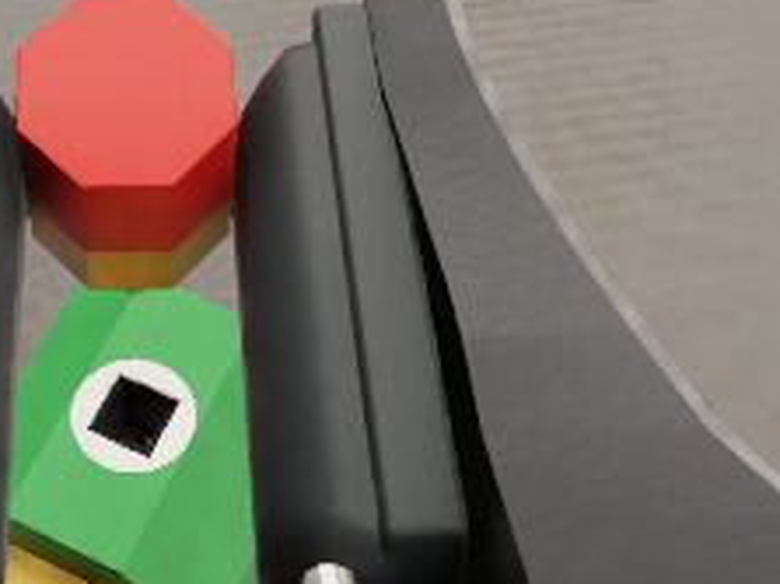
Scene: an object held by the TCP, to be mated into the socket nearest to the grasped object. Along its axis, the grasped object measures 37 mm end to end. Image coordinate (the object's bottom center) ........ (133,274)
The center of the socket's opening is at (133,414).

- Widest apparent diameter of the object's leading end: 51 px
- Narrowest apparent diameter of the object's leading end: 48 px
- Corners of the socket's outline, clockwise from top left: (120,376), (176,401), (147,454), (90,427)
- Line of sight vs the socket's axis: 29 deg
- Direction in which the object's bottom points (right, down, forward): [0.02, 0.52, 0.86]
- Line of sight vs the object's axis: 21 deg
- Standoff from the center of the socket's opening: 30.1 mm
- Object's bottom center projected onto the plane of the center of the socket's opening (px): (142,437)
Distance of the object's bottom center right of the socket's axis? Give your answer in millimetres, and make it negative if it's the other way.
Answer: 0.8
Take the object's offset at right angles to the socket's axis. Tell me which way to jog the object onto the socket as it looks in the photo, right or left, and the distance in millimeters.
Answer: Left, 0.8 millimeters
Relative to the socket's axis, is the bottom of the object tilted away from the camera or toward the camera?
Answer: Away
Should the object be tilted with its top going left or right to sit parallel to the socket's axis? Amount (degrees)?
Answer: 0 deg
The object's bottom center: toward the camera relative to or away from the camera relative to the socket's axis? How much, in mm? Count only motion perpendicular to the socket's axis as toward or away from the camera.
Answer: 2.6 mm toward
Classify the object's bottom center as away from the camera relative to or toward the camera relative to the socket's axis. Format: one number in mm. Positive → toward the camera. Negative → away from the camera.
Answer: 2.6
